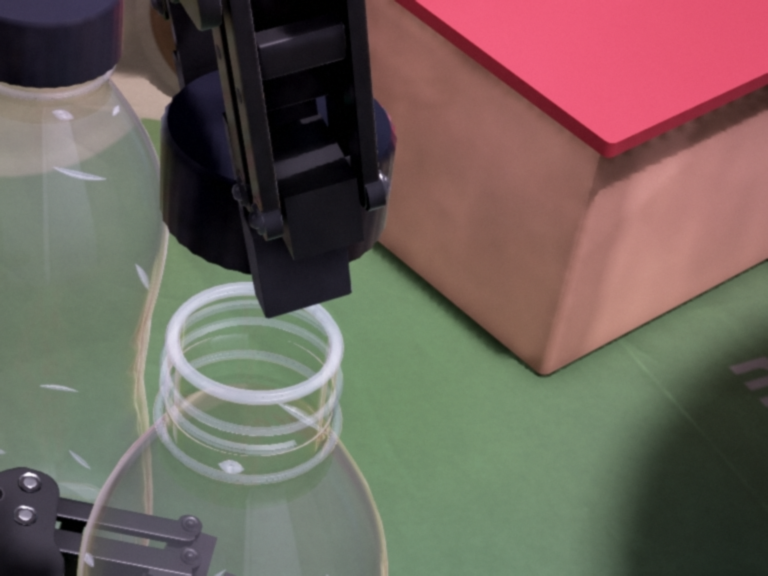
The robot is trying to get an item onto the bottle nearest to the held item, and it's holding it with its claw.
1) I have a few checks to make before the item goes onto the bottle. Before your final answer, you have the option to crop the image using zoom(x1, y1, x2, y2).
zoom(70, 50, 500, 480)
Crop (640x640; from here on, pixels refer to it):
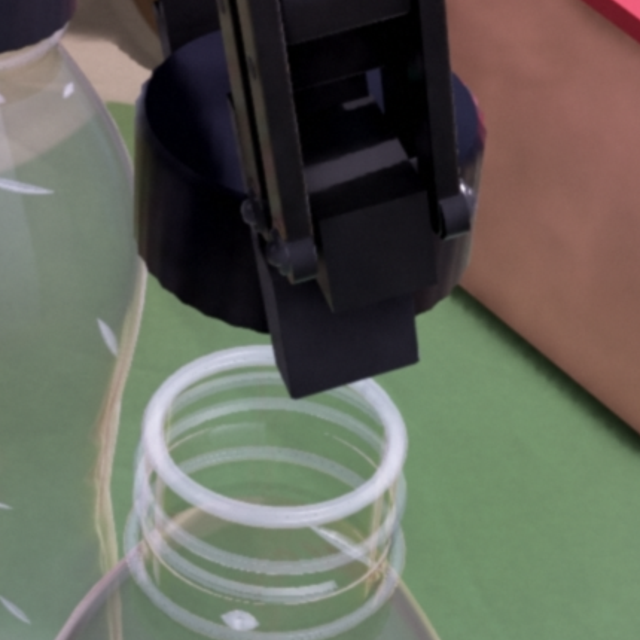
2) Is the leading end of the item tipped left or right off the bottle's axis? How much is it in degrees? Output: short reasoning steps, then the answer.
Leading end at (303, 232)
10 mm back along its center line: (308, 163)
If it were straight, that would be at (310, 163)
The difference has a component of 1.7 px left
At about 8.61 px/mm, that's 1.7 / 8.61 = 0.2 mm
Its upper end leans asin(0.2 / 10) = 1° that way, so its leading end points right
So: Right, 1°
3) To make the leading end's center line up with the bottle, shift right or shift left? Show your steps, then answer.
Leading end at (303, 232), bottle at (275, 426)
Gap along the axis ≈ 28.9 mm
Pushed straight on, it lands at (287, 414)
Its miss has a component of 10.0 px right
Scale that way ≈ 7.91 px/mm
Offset = 10.0 / 7.91 = 1.3 mm
So: Left
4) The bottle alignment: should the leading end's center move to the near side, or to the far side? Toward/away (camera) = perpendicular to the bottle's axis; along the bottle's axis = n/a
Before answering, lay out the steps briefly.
Leading end at (303, 232), bottle at (275, 426)
Gap along the axis ≈ 28.9 mm
Pushed straight on, it lands at (287, 414)
Its miss has a component of 12.1 px to the far side
Scale that way ≈ 5.19 px/mm
Offset = 12.1 / 5.19 = 2.3 mm
So: Near side
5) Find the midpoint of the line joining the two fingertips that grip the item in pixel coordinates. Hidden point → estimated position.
(292, 220)
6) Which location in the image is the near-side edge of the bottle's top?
(267, 517)
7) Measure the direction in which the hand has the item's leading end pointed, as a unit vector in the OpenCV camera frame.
[-0.10, 0.77, 0.63]
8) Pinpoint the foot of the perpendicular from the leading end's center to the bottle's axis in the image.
(292, 242)
